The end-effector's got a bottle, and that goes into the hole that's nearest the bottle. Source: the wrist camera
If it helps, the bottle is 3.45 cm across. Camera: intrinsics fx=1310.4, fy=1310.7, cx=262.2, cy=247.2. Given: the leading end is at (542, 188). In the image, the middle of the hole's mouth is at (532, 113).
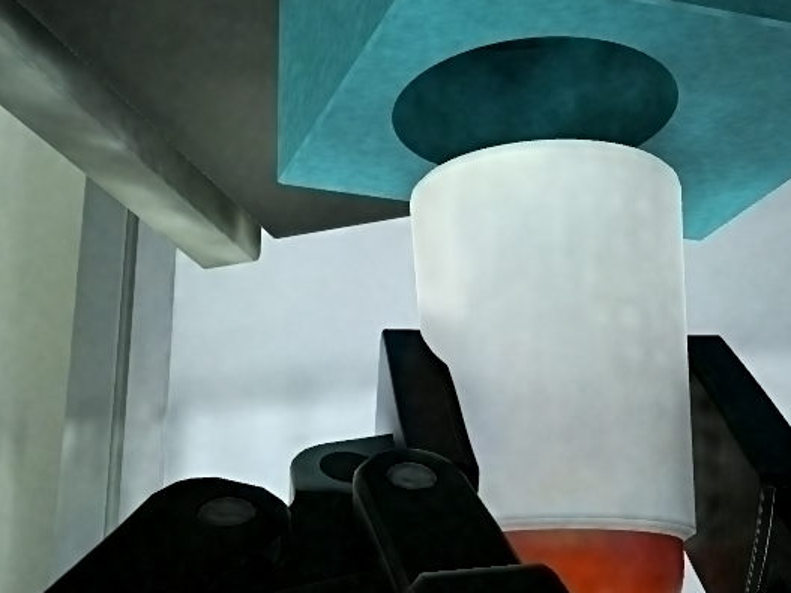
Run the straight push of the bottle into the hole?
No. Swing the bottle's rear end 4 degrees nearer to the camera, pivoting on its leading end. Then slide it straight in.
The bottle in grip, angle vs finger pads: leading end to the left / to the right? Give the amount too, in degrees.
0 degrees
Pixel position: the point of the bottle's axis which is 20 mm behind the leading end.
(550, 335)
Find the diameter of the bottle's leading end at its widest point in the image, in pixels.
268
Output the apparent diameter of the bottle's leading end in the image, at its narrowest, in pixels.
96
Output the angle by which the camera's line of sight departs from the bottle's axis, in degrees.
69
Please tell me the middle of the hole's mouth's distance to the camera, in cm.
18.0 cm
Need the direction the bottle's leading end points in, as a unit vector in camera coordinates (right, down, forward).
[0.02, -0.94, 0.33]
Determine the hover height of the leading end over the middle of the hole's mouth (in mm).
11
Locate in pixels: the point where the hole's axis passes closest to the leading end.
(538, 186)
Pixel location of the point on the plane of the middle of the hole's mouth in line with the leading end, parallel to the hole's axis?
(536, 115)
